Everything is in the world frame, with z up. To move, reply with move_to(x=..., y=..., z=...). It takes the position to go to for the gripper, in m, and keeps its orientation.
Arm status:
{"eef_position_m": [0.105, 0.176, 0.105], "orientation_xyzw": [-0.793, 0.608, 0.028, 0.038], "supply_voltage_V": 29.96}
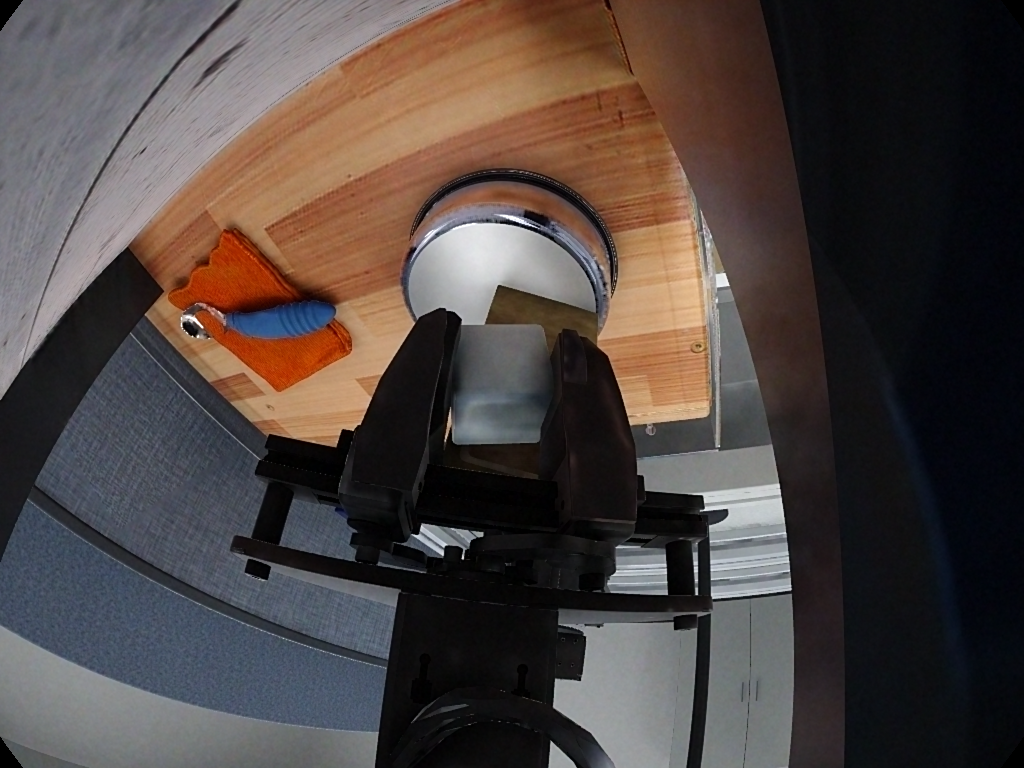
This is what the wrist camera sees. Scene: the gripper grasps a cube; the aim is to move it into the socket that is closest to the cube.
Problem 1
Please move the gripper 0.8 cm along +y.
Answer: move_to(x=0.105, y=0.184, z=0.105)
